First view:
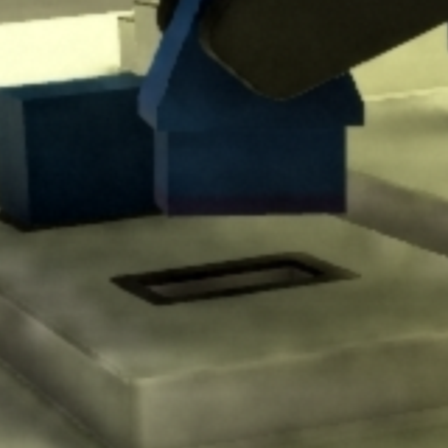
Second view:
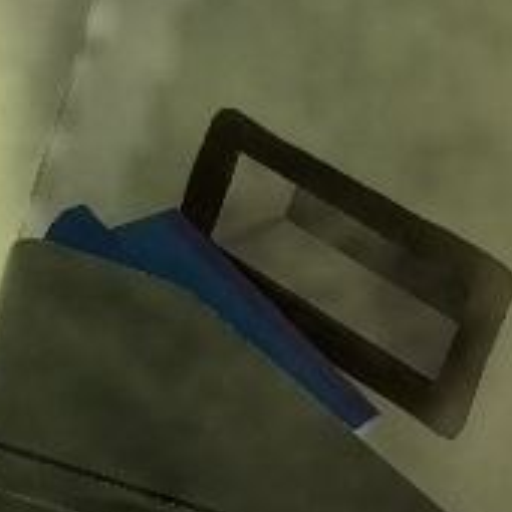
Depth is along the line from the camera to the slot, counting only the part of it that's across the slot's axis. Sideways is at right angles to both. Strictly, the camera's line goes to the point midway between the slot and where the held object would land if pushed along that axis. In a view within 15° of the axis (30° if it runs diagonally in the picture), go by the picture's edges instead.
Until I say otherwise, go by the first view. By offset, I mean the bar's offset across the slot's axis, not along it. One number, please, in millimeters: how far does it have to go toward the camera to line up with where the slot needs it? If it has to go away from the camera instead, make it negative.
-3.0 mm

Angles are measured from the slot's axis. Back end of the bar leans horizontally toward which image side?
Right

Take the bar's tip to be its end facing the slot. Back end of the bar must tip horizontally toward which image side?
Left

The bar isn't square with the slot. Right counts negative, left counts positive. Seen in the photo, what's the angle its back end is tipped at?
-3°

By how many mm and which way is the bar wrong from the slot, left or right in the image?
2.2 mm right
